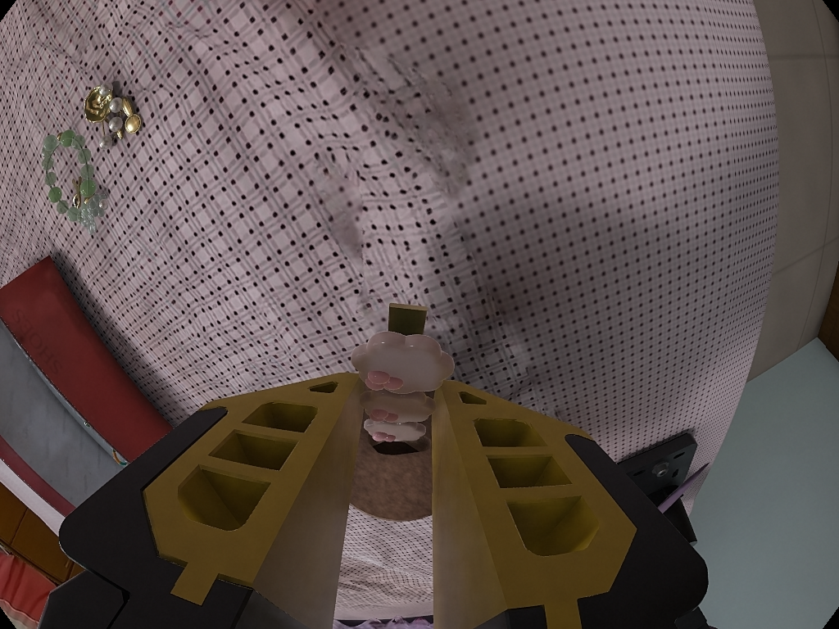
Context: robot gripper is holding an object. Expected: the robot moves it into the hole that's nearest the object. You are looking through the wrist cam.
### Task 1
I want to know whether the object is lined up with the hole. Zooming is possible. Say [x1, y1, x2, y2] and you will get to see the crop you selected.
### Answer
[310, 350, 440, 480]
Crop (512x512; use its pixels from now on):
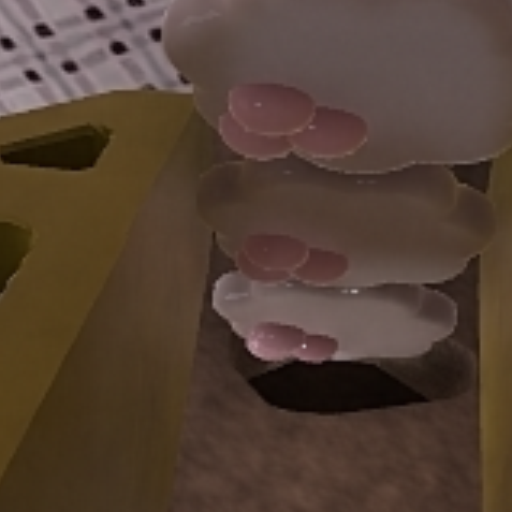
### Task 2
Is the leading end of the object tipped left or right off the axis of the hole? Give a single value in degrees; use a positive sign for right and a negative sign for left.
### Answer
0.9
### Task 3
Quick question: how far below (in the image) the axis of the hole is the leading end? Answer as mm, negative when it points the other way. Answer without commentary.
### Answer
-0.4
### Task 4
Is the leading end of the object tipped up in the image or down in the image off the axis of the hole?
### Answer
Down
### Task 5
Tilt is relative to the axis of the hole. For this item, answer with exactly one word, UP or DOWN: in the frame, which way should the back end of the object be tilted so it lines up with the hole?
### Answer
DOWN
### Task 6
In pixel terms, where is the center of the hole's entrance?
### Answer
(353, 358)
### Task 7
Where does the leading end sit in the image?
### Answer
(330, 347)
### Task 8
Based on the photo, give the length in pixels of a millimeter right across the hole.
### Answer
11.3
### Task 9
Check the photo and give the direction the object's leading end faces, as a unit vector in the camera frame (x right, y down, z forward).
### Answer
[-0.10, 0.57, 0.82]
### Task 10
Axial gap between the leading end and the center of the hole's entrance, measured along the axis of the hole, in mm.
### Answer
Unclear when looking along the axis: about 0 to 14 mm. A look from the side would settle it.
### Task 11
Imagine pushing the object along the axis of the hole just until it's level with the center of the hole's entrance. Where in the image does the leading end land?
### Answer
(328, 352)
